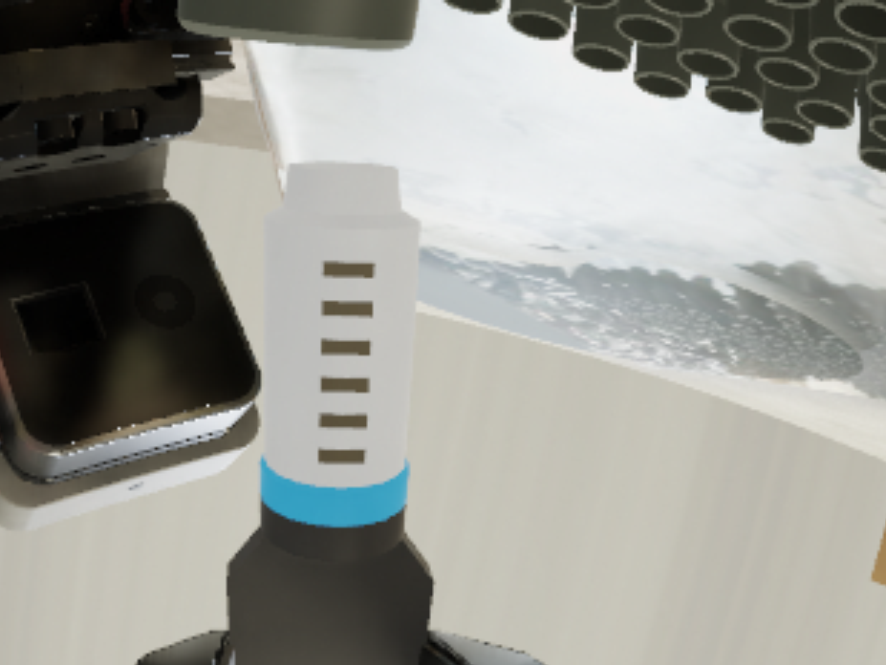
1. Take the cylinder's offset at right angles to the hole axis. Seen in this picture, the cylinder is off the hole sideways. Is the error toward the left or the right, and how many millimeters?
Toward the right, 5 mm
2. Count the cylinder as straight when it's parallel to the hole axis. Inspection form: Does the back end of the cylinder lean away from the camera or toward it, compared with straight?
The back end leans 10.3° toward the camera.
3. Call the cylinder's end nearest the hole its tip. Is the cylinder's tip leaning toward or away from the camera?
It's leaning away from the camera.
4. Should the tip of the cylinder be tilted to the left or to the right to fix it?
The tip should be tilted to the right.
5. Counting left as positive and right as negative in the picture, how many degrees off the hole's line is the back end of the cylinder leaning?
-5.0°
